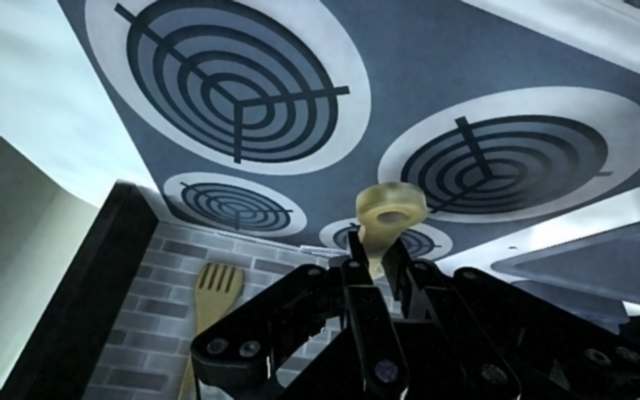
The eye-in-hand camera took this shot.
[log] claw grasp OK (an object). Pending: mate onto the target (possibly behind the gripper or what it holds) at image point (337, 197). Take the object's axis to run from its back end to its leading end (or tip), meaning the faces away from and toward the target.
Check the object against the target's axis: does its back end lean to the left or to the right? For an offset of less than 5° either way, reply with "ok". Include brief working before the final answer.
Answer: Leading end at (370, 246)
10 mm back along its center line: (371, 262)
If it were straight, that would be at (369, 261)
The difference has a component of 2.0 px to the right
At about 1.61 px/mm, that's 2.0 / 1.61 = 1.2 mm
Its back end leans asin(1.2 / 10) = 7° that way, so its leading end points to the left
=> Right
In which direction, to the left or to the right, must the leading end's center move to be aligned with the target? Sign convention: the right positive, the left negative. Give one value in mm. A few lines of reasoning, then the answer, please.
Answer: Leading end at (370, 246), target at (337, 197)
Gap along the axis ≈ 29.9 mm
Pushed straight on, it lands at (372, 205)
Its miss has a component of 36.0 px to the right
Scale that way ≈ 1.46 px/mm
Offset = 36.0 / 1.46 = 24.7 mm
=> -24.7
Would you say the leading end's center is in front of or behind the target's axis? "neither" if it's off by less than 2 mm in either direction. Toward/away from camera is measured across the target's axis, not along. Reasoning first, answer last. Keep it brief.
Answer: Leading end at (370, 246), target at (337, 197)
Gap along the axis ≈ 29.9 mm
Pushed straight on, it lands at (372, 205)
Its miss has a component of 5.2 px away from the viewer
Scale that way ≈ 0.67 px/mm
Offset = 5.2 / 0.67 = 7.8 mm
=> Behind
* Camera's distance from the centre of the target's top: 19.5 cm
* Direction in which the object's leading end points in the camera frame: [0.02, -0.88, 0.47]
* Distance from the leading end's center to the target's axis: 25.8 mm
